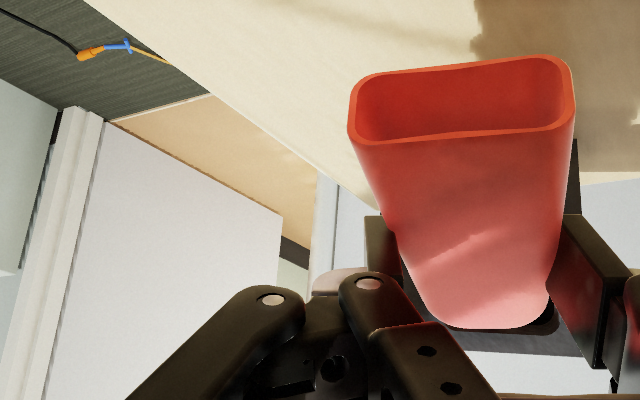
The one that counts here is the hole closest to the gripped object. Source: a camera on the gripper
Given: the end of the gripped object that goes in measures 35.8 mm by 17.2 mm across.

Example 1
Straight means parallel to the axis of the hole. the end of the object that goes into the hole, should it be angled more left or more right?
left
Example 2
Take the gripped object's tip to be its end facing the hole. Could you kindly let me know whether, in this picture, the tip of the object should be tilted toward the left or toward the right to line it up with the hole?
The tip should be tilted toward the left.
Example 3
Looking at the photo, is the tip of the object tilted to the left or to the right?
To the right.
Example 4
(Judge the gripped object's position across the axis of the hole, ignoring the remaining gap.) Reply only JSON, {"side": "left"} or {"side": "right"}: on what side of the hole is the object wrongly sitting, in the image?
{"side": "left"}
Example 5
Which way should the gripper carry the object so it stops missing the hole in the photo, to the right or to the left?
It should carry it to the right.
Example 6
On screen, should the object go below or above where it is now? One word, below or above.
above
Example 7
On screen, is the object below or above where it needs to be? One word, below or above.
below
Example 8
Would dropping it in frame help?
No
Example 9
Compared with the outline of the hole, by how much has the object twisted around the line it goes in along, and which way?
Anticlockwise, 2.9°.
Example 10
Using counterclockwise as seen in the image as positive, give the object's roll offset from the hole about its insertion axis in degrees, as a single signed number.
2.9
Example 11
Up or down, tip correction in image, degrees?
Up 33.0°
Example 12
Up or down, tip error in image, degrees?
Down 33.0°
